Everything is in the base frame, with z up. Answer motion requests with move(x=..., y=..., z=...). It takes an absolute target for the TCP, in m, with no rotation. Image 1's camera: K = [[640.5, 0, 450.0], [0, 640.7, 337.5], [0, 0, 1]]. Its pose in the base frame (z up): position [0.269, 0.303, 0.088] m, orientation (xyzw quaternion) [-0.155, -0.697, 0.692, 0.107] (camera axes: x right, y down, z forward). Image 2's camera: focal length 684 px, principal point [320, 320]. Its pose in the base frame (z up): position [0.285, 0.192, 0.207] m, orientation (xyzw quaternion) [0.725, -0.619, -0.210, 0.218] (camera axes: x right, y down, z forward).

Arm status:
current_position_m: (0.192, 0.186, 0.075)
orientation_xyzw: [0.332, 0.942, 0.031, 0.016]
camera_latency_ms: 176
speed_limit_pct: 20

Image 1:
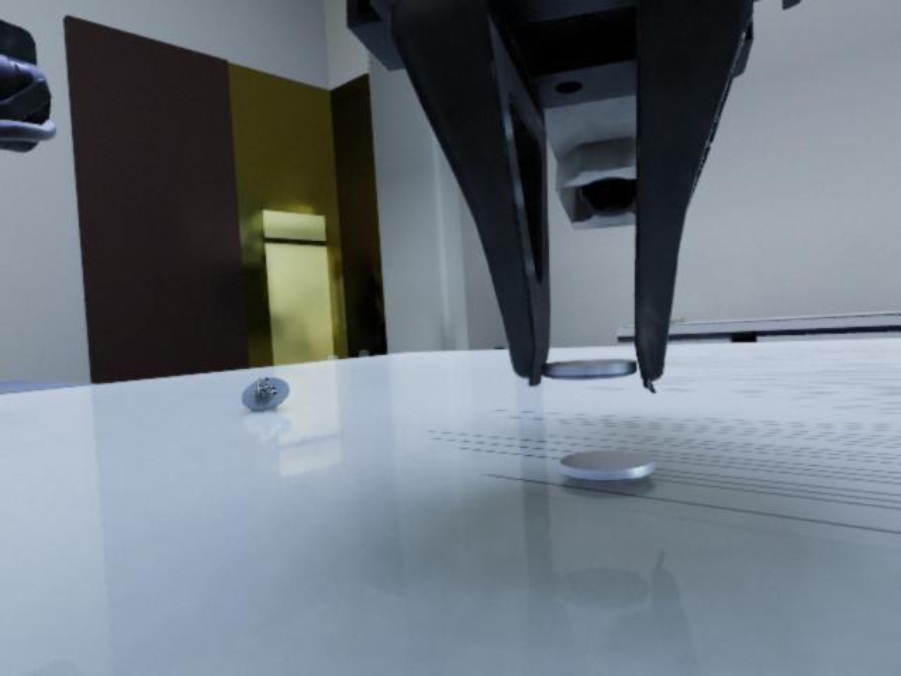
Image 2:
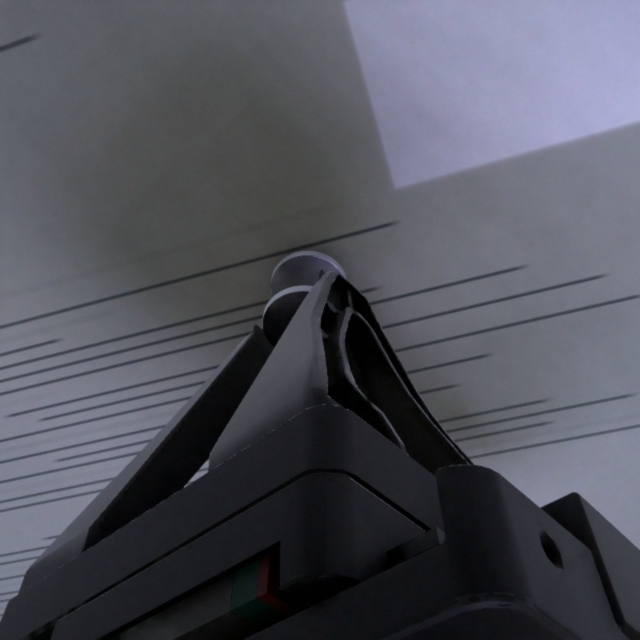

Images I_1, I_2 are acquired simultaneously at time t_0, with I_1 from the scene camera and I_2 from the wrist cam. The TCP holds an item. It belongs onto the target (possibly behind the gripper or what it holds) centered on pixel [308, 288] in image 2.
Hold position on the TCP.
move(x=0.192, y=0.186, z=0.075)
